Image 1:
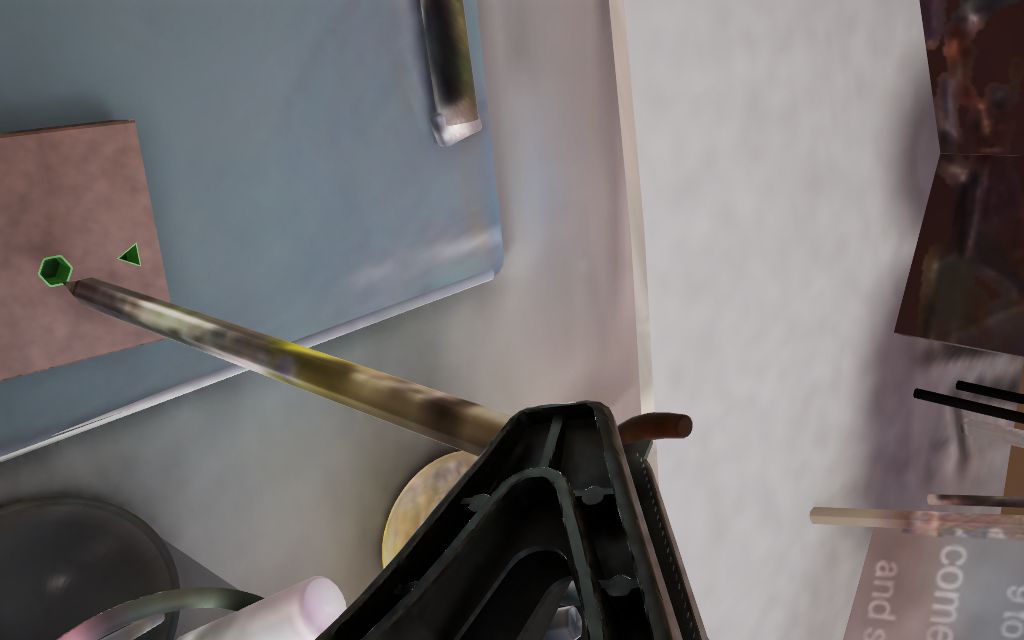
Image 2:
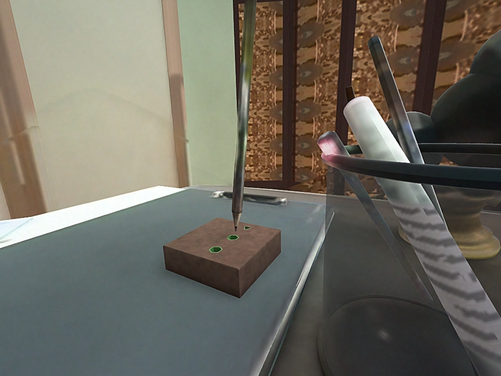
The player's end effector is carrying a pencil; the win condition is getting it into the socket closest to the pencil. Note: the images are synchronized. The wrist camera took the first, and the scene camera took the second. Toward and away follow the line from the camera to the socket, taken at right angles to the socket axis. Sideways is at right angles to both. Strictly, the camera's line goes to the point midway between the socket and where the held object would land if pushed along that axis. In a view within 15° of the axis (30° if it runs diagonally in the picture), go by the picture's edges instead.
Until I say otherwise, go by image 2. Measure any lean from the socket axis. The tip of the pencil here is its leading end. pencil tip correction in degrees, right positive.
6

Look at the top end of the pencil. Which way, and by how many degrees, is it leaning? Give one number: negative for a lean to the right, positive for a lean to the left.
-6°

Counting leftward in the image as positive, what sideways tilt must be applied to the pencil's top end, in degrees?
6°

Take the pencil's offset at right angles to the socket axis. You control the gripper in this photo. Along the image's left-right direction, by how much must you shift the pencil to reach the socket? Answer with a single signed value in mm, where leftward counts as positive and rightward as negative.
+2.2 mm

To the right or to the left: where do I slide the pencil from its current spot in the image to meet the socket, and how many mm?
To the left, 2.2 mm

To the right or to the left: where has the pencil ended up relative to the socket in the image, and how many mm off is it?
To the right, 2.2 mm

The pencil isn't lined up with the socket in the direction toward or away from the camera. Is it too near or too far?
Too near

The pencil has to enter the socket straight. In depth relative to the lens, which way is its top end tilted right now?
Away from the lens
